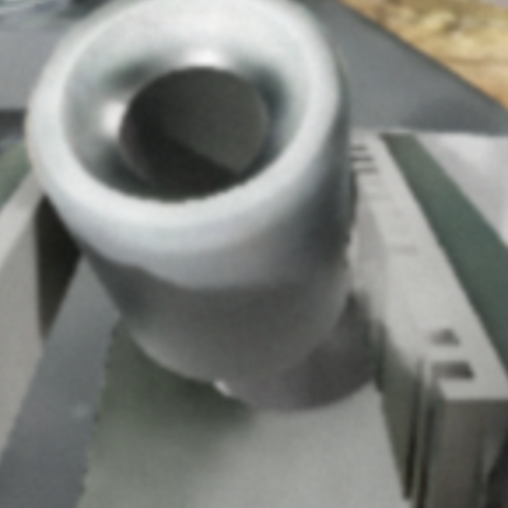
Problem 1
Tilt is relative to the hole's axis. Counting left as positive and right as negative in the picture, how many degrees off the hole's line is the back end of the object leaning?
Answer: -10°

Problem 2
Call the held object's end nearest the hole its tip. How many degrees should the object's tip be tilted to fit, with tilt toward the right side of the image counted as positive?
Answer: 10°

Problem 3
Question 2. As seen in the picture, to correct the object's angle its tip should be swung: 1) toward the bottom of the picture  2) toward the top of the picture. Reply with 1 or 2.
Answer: 2

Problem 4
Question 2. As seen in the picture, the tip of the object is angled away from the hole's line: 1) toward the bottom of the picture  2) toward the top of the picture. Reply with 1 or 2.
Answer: 1

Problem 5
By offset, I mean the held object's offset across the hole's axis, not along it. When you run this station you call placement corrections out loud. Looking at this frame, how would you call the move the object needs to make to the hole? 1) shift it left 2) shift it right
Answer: 2

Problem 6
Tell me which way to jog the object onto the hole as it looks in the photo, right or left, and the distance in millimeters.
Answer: Right, 5 millimeters

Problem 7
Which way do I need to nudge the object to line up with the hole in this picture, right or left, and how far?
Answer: Right, 5 mm
